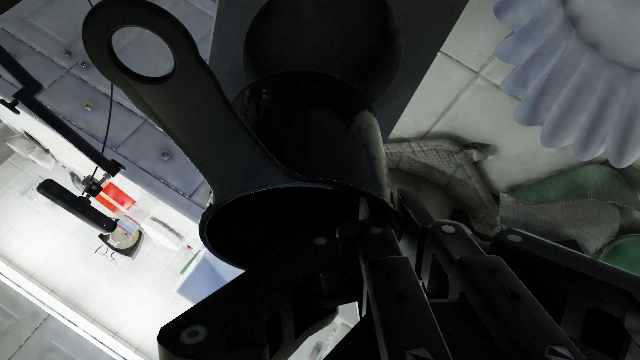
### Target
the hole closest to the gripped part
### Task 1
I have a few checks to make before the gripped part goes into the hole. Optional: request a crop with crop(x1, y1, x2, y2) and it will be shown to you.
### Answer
crop(140, 0, 440, 300)
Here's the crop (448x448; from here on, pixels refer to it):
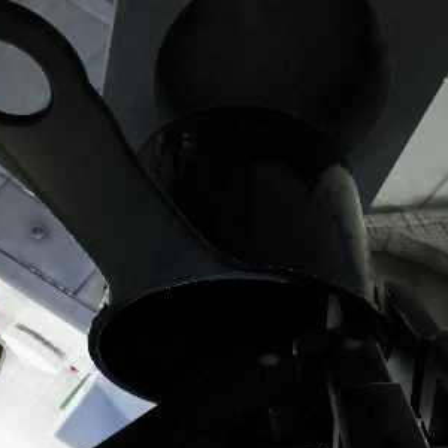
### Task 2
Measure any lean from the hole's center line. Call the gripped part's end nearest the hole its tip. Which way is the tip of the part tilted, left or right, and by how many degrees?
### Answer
Right, 7 degrees
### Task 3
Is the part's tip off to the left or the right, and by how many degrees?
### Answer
The right, 7°
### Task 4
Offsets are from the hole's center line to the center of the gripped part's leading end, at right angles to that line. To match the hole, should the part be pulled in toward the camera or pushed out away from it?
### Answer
Pulled in
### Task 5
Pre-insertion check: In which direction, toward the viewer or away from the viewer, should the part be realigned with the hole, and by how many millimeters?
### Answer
Toward the viewer, 21 mm
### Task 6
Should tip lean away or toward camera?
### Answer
away
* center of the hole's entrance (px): (274, 91)
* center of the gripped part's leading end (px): (242, 188)
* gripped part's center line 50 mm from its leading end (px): (241, 324)
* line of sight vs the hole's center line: 31 deg
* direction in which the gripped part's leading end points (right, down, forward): [-0.02, -0.81, 0.59]
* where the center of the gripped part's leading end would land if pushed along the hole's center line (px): (237, 155)
